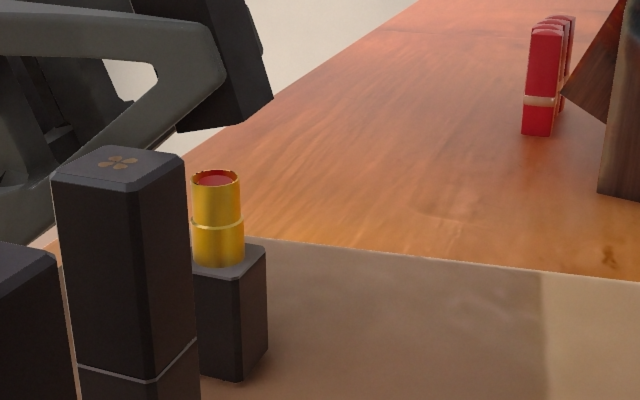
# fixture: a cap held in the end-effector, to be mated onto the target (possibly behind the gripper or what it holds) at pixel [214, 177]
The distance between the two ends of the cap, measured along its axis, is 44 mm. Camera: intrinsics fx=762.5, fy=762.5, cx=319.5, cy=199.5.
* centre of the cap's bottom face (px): [226, 115]
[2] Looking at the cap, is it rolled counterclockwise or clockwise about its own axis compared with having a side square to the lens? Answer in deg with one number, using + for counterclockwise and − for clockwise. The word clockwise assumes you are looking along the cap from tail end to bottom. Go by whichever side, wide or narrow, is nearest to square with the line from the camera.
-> -34
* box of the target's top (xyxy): [190, 169, 238, 186]
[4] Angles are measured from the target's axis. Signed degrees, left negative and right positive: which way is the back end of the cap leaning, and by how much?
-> -15°
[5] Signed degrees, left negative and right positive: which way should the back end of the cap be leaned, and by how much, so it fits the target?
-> +15°
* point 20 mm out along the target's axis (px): [211, 105]
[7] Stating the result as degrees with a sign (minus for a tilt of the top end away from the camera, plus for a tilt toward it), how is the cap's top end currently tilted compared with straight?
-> -3°
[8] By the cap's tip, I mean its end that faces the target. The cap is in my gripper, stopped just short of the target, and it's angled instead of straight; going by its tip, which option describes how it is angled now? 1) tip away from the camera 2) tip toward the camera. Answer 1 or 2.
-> 2
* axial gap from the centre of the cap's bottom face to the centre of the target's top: 0.017 m
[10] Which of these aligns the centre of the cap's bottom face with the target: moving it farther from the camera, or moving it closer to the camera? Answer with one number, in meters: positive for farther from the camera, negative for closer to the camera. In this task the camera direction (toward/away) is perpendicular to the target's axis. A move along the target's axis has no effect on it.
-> 0.000
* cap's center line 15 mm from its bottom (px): [207, 59]
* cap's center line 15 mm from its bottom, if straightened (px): [223, 57]
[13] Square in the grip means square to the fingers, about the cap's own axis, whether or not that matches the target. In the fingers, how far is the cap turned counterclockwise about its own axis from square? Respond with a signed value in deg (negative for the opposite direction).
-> -2
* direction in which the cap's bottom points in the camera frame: [0.27, 0.90, 0.36]
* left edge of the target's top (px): [190, 178]
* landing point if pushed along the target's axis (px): [228, 177]
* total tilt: 16°
